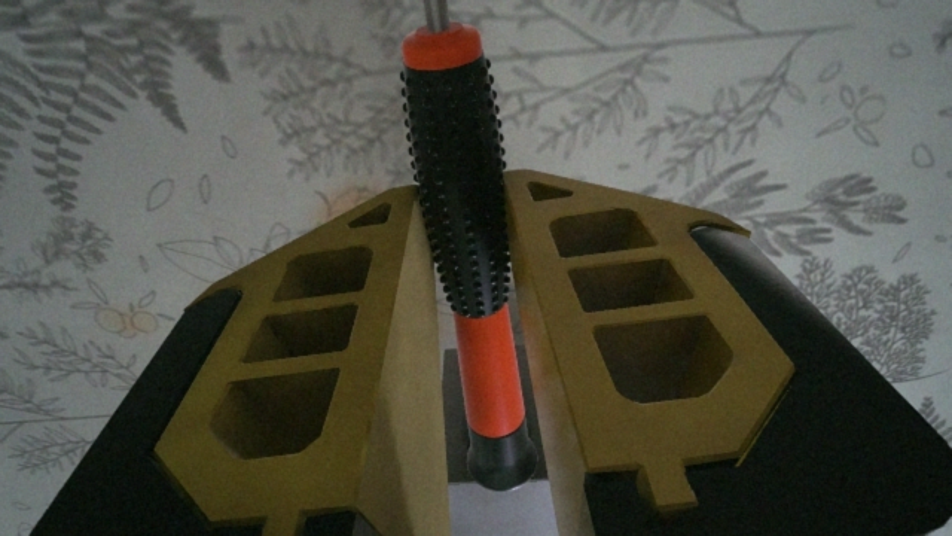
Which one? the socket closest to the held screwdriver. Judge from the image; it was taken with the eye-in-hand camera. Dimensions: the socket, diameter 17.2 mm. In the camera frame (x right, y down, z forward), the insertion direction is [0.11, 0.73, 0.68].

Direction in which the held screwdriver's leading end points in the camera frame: [0.11, 0.79, 0.60]
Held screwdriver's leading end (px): [502, 463]
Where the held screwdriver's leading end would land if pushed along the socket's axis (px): [502, 464]
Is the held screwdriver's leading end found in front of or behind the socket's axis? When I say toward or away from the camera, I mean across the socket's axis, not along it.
In front
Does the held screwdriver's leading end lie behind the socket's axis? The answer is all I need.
No
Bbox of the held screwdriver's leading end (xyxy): [467, 434, 537, 494]
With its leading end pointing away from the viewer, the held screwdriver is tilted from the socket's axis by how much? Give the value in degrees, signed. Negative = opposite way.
-6
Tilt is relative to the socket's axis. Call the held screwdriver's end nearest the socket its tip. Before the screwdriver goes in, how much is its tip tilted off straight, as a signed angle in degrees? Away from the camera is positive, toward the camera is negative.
-6°
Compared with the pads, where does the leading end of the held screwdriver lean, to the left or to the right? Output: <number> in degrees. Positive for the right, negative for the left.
0
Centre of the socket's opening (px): [496, 428]
